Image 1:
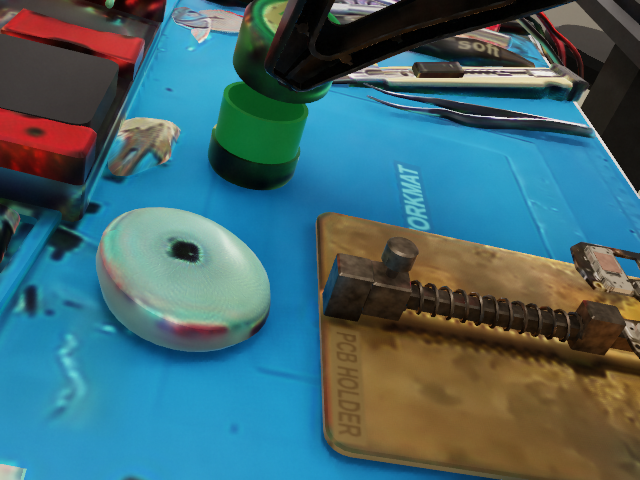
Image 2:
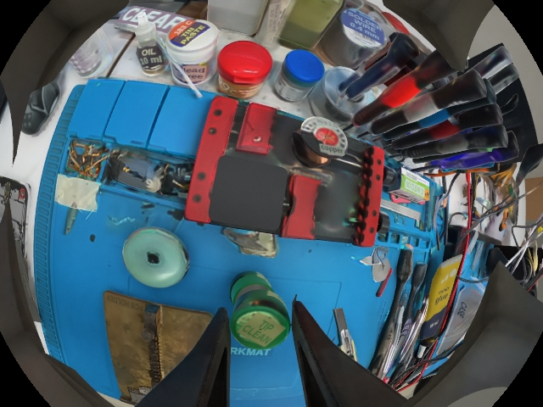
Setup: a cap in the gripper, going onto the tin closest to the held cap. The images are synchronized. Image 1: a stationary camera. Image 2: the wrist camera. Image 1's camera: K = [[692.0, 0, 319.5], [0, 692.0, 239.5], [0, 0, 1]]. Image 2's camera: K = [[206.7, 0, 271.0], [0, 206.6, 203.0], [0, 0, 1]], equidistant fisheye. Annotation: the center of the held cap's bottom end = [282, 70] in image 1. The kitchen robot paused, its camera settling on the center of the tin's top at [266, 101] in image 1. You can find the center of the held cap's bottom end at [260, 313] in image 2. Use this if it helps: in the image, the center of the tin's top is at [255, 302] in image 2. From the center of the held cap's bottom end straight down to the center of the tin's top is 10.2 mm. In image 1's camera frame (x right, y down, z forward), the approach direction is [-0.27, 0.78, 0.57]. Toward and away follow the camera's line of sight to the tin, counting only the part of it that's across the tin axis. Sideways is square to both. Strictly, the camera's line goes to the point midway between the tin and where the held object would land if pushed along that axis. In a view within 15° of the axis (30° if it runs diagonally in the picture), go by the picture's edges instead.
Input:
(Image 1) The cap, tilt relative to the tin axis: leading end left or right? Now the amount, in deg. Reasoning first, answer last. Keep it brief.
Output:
Leading end at [282, 70]
10 mm back along its center line: [291, 42]
If it were straight, that would be at [290, 38]
The difference has a component of 1.7 px right
At about 3.53 px/mm, that's 1.7 / 3.53 = 0.5 mm
Its rear end leans asin(0.5 / 10) = 3° that way, so its leading end points left
So: left, 3°

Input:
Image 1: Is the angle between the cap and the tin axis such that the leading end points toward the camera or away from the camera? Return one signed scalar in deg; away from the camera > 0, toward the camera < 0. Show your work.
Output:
Leading end at [282, 70]
10 mm back along its center line: [291, 42]
If it were straight, that would be at [290, 38]
The difference has a component of 2.4 px toward the camera
At about 1.23 px/mm, that's 2.4 / 1.23 = 2.0 mm
Its rear end leans asin(2.0 / 10) = 12° that way, so its leading end points away from the camera
So: 12

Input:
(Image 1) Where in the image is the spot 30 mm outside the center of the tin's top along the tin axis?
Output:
[290, 4]

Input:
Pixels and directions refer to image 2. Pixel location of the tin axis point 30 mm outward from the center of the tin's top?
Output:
[267, 327]

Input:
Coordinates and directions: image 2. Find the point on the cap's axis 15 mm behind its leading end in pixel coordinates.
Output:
[260, 327]

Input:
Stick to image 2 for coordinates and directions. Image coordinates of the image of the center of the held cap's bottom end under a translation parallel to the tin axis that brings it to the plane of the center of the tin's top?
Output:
[256, 305]

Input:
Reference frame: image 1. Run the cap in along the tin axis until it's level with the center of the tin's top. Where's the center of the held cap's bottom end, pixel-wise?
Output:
[274, 101]

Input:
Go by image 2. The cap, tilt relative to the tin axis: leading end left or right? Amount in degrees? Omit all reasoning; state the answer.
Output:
right, 11°

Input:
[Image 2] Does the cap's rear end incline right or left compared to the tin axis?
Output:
left
